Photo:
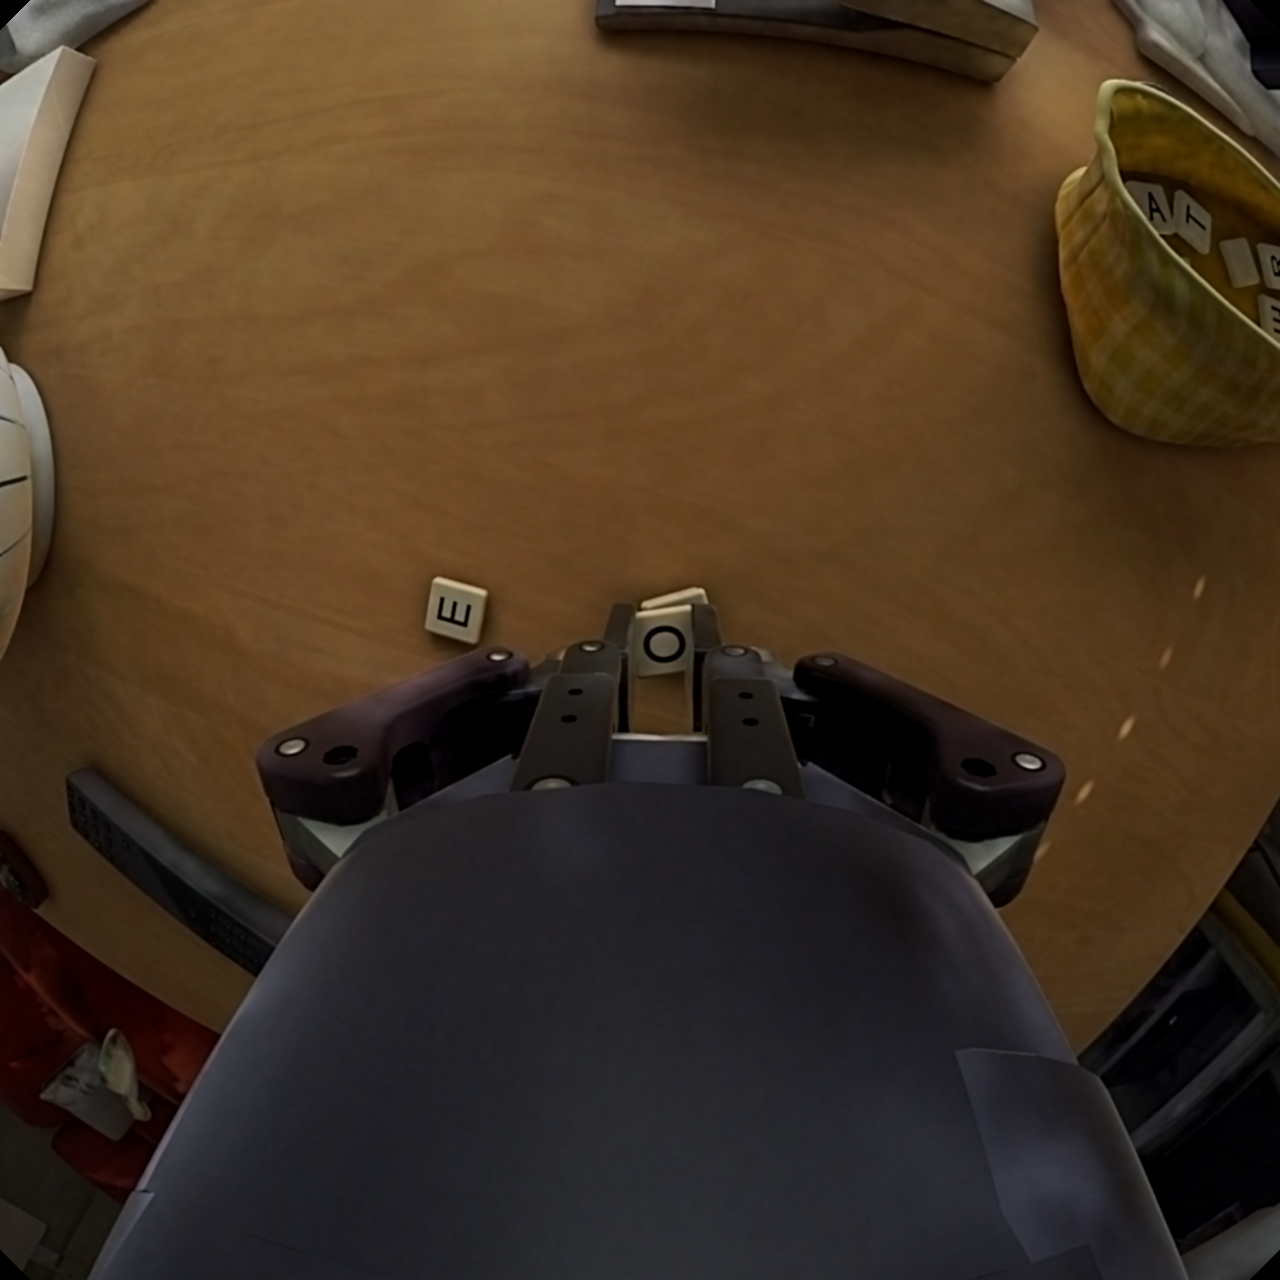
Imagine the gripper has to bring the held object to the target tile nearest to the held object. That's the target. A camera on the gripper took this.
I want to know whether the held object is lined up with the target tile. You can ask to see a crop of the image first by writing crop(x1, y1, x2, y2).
crop(580, 560, 770, 750)
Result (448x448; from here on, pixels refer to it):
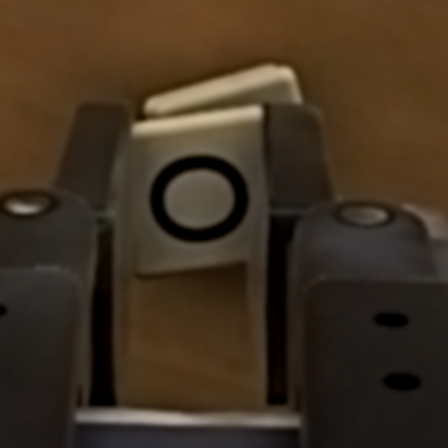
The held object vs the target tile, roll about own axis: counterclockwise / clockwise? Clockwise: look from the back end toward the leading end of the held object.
clockwise
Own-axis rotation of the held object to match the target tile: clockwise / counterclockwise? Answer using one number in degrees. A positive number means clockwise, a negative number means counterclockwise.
-8
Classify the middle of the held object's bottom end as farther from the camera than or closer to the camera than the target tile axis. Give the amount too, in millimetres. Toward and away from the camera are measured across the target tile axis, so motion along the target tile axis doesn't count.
0 mm
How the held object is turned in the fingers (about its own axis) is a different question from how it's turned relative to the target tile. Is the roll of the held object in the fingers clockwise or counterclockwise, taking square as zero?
counterclockwise
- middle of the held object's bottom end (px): (198, 189)
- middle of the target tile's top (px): (241, 157)
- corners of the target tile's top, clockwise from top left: (150, 109), (293, 70), (330, 204), (191, 242)
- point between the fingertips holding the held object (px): (198, 187)
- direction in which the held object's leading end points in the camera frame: [0.05, -0.27, 0.96]
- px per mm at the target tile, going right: 7.8
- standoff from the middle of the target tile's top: 13 mm
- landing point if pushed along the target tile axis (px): (199, 155)
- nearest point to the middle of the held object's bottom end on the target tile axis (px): (243, 191)
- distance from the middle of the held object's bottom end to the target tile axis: 5 mm
